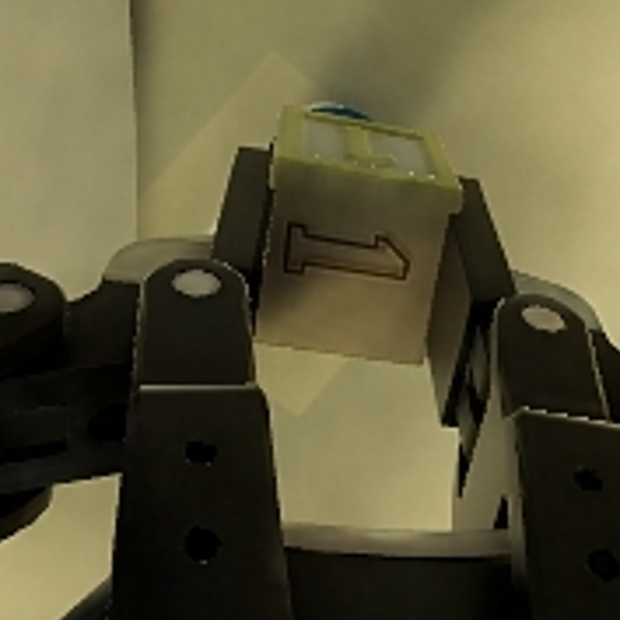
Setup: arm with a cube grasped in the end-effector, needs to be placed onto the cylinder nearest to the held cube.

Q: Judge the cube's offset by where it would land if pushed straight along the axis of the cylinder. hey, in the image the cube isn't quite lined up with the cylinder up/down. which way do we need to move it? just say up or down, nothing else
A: up
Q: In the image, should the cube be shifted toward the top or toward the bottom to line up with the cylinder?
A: Toward the top
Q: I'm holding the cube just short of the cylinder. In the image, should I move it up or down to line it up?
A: up
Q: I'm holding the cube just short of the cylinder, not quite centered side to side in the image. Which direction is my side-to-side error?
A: Rightward.
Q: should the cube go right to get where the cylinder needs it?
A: no
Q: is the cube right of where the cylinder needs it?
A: yes
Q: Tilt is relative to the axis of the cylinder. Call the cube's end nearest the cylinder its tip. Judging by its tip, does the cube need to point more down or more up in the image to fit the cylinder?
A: down
